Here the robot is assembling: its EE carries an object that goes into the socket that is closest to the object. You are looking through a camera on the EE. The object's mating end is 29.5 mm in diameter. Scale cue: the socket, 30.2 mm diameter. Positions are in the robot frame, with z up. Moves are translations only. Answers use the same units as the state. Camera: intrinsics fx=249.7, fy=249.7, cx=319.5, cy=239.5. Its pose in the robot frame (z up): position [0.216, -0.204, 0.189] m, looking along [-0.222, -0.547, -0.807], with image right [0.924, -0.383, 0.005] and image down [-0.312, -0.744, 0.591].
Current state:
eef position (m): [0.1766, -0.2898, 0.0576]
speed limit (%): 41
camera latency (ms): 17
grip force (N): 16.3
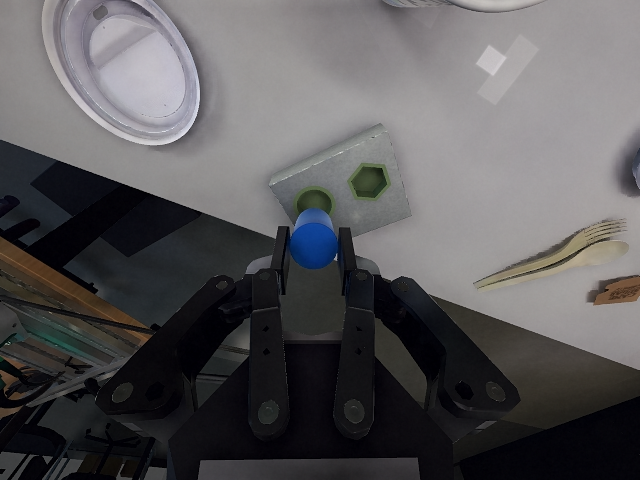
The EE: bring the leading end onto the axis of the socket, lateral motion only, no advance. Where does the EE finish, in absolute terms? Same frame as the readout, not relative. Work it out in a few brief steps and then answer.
Now at [0.1766, -0.2898, 0.0576]
Move by [0.0038, 0.0084, 0.0000]
x: 0.1766 + 0.0038 = 0.1804
y: -0.2898 + 0.0084 = -0.2814
z: 0.0576 + 0.0000 = 0.0576
Answer: [0.1804, -0.2814, 0.0576]

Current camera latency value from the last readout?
17 ms

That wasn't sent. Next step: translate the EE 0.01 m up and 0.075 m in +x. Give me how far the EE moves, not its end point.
[0.0750, 0.0000, 0.0100]
